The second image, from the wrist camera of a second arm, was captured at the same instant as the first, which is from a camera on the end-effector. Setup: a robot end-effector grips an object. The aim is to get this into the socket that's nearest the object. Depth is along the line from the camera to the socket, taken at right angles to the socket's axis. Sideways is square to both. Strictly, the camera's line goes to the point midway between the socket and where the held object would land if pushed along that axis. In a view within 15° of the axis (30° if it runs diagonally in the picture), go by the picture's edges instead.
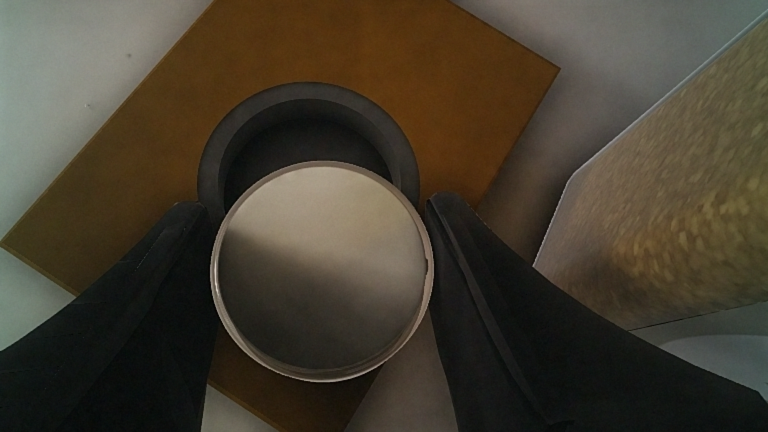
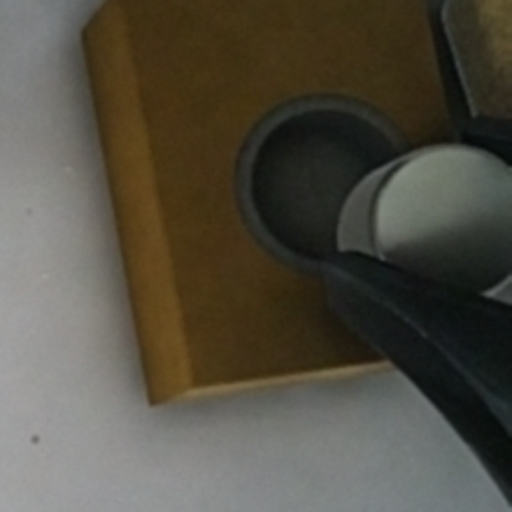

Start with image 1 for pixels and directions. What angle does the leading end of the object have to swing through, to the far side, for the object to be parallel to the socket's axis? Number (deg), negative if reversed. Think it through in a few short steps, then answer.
Leading end at (325, 279)
10 mm back along its center line: (324, 270)
If it were straight, that would be at (327, 269)
The difference has a component of 1.5 px to the near side
At about 5.37 px/mm, that's 1.5 / 5.37 = 0.3 mm
Its rear end leans asin(0.3 / 10) = 2° that way, so its leading end points to the far side
Answer: -2

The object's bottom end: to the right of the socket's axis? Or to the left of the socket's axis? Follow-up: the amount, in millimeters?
4.8 mm right

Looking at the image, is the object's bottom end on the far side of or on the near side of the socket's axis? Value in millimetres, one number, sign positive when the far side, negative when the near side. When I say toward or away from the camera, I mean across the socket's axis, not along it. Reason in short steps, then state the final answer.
Image 1: leading end at (325, 279), socket at (311, 180)
Image 2: leading end at (417, 237), socket at (329, 185)
Let g be the gap along the axis, d the offset away from image 1's camera, and s the offset to the right in image 1
s ≈ 4.8 mm
In image 1 it looks -19.5 mm out along the axis: 0.34 g + 0.94 d - 0.05 s = -19.5
In image 2 it looks 9.6 mm out along the axis: 0.51 g - 0.08 d + 0.85 s = 9.6
Solving: g = 7.2 mm, d = -23.1 mm
Answer: -23.1

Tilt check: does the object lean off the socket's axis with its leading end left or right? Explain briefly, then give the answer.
Leading end at (325, 279)
10 mm back along its center line: (324, 270)
If it were straight, that would be at (327, 269)
The difference has a component of 3.4 px left
At about 5.49 px/mm, that's 3.4 / 5.49 = 0.6 mm
Its rear end leans asin(0.6 / 10) = 3° that way, so its leading end points right
Answer: Right
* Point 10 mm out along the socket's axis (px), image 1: (311, 163)
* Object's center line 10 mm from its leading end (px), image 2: (438, 229)
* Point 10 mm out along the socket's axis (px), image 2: (348, 173)
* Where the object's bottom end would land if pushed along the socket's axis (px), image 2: (402, 245)
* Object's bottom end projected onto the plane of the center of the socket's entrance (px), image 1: (324, 286)
